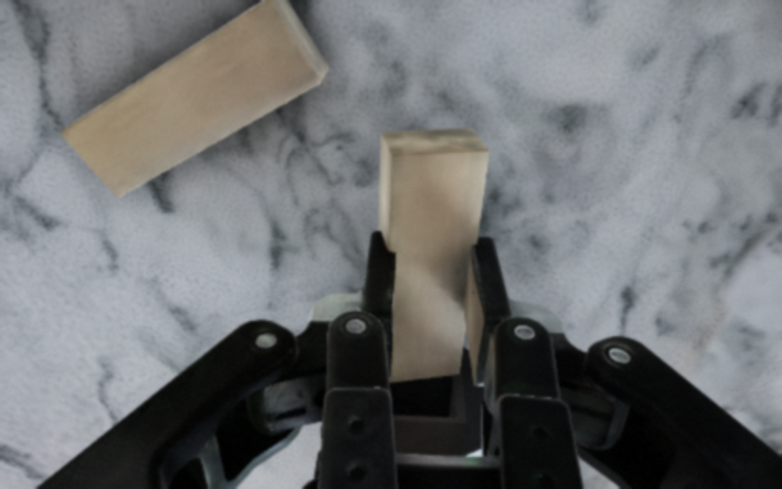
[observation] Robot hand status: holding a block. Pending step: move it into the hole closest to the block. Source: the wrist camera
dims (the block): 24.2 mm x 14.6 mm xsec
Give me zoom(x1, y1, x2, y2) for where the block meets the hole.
zoom(150, 89, 550, 489)
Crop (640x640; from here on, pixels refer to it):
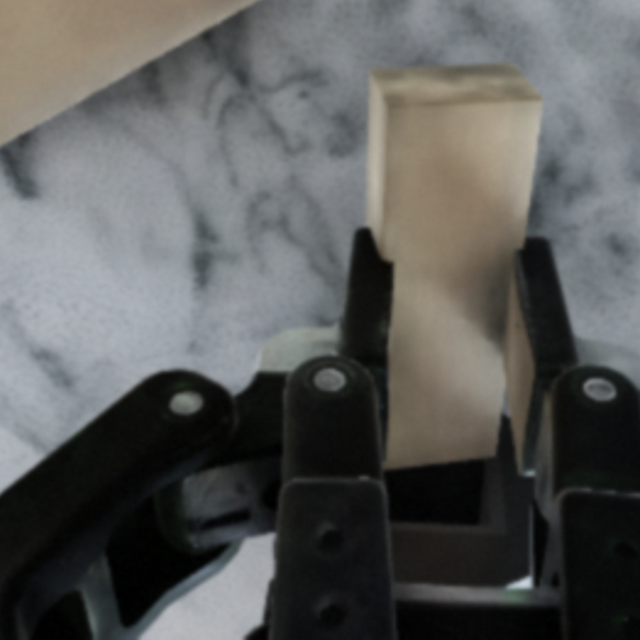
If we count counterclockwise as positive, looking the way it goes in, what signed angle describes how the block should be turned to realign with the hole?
-14°
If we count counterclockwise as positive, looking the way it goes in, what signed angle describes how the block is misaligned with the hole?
14°
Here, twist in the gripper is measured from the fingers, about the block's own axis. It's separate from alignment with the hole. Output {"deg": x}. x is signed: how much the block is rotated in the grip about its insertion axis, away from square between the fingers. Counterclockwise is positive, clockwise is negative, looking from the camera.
{"deg": 13}
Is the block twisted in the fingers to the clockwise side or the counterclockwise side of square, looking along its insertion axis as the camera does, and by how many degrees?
the counterclockwise side, 13 degrees
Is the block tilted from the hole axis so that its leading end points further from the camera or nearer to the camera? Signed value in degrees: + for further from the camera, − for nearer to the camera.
0
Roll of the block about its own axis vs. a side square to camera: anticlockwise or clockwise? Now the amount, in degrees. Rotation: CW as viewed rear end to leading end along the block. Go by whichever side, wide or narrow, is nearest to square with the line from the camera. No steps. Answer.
Anticlockwise, 17°
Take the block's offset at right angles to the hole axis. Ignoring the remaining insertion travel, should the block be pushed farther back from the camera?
No.
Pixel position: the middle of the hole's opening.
(418, 488)
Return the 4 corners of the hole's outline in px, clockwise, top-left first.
(352, 453), (486, 460), (490, 526), (346, 519)
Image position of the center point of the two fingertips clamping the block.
(447, 275)
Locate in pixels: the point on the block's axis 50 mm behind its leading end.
(443, 221)
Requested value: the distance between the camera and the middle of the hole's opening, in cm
18.6 cm
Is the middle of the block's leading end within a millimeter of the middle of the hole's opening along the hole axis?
No
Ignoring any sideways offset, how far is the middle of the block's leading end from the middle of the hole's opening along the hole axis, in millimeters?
2.9 mm
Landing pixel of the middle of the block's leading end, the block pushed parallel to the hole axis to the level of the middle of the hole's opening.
(425, 449)
